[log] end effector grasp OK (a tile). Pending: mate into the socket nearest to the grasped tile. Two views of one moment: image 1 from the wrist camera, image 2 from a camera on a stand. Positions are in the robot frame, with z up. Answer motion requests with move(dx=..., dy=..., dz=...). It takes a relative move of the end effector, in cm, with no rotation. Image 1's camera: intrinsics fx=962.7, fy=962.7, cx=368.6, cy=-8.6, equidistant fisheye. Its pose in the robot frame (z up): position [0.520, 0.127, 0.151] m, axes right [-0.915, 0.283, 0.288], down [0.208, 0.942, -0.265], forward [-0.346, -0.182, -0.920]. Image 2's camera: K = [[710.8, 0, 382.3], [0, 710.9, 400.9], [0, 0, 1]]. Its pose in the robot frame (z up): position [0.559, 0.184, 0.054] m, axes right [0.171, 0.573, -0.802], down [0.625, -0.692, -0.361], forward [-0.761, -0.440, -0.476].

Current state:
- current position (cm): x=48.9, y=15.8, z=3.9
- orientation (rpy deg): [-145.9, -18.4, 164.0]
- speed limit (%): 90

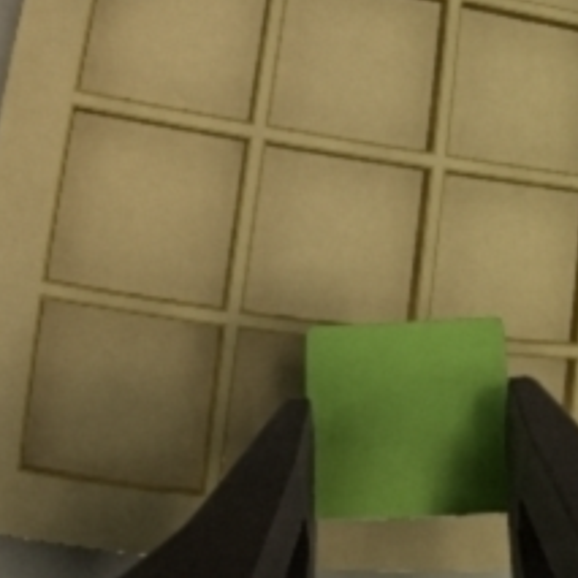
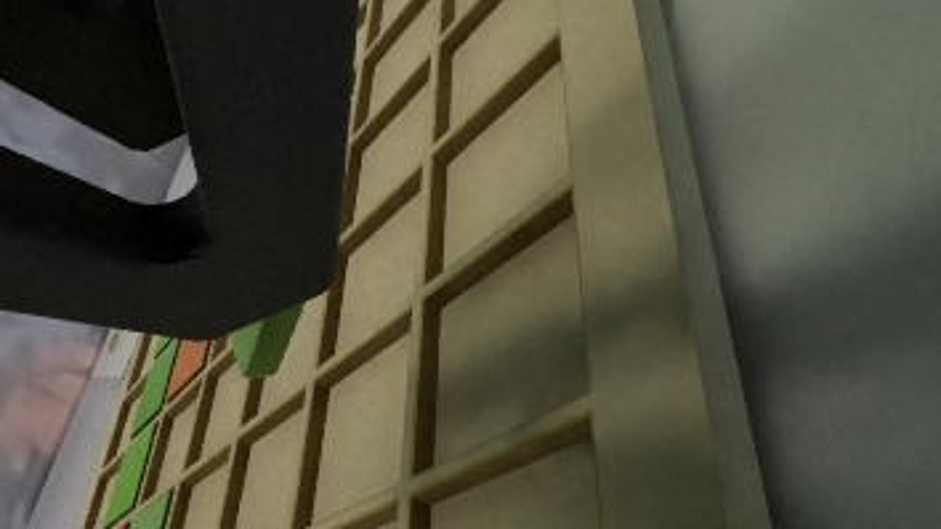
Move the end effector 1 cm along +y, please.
move(dx=0.0, dy=1.0, dz=0.0)

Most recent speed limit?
90%
